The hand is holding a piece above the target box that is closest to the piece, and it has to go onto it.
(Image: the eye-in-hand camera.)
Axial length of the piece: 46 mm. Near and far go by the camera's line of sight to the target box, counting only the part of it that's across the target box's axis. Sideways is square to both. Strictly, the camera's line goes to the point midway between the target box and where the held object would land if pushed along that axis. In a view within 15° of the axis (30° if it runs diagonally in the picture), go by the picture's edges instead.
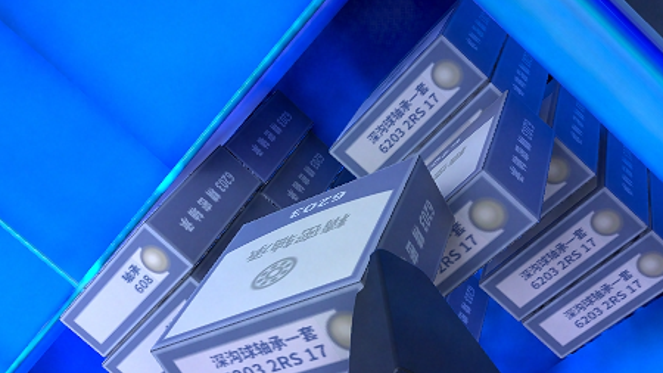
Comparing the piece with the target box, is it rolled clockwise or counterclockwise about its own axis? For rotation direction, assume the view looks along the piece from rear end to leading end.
clockwise
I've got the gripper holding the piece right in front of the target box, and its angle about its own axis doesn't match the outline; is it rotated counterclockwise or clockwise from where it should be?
It's rotated 20° clockwise from where it should be.
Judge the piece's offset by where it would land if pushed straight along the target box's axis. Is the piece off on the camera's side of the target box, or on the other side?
the other side
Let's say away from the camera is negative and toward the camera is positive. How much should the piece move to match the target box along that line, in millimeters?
+5 mm
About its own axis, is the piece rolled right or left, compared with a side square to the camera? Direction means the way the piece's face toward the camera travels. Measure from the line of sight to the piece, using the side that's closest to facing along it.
right
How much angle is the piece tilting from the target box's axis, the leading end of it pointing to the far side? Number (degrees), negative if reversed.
-1
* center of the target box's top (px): [403, 117]
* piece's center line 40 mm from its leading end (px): [281, 335]
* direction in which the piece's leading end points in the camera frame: [0.29, -0.50, 0.82]
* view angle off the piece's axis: 34°
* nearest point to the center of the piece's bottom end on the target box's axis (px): [354, 202]
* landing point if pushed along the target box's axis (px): [395, 134]
